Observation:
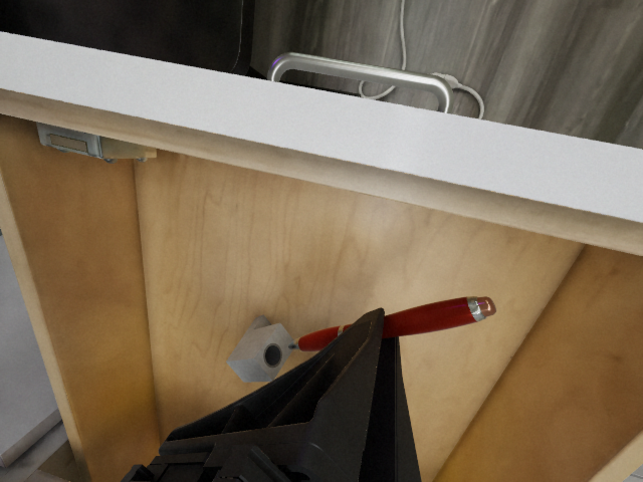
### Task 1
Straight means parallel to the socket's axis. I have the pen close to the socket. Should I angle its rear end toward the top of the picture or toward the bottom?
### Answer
Bottom
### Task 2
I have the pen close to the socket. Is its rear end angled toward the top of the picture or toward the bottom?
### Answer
Top
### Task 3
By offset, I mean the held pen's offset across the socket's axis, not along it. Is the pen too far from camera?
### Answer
Yes
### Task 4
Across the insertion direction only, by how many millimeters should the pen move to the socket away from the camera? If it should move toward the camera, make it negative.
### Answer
-9 mm
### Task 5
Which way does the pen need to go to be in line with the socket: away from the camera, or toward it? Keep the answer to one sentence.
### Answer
It needs to go toward the camera.
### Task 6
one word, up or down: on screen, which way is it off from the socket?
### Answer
up
